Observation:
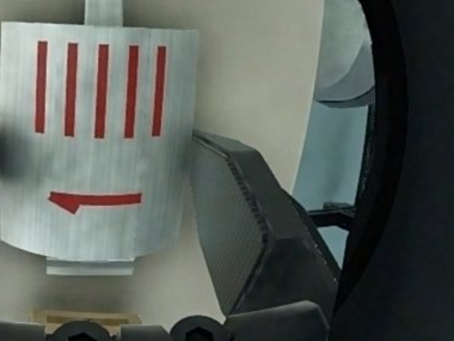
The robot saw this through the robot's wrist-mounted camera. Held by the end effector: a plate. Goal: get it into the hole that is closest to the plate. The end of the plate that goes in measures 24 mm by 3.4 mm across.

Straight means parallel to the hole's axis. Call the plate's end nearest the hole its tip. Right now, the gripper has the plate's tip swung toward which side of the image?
Right
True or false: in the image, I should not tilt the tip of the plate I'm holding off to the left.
False
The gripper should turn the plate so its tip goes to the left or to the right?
So the tip goes to the left.
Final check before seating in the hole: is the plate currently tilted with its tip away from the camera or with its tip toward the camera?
It is tilted with its tip 8° away from the camera.
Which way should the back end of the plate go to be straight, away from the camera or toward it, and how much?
Away from the camera, 8 degrees.
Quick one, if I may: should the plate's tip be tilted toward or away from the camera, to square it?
Toward
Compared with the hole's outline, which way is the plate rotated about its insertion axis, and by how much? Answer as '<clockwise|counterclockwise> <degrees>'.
clockwise 4
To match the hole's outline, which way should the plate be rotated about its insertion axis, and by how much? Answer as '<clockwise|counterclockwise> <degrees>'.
counterclockwise 4
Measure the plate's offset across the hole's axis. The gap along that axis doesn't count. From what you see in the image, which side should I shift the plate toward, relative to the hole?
The right
